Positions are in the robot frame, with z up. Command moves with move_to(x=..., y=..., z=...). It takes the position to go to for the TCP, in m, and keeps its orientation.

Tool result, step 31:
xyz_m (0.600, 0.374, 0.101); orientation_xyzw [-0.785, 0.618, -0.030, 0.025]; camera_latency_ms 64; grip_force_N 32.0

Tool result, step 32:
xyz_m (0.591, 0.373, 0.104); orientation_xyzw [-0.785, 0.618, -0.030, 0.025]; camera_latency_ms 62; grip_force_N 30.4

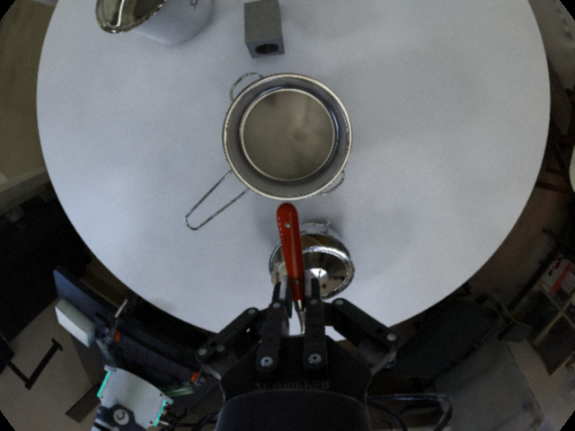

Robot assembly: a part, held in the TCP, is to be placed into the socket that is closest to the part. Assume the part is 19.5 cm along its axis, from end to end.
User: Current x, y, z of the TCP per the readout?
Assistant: (0.591, 0.373, 0.104)
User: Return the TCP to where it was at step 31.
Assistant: move_to(x=0.600, y=0.374, z=0.101)
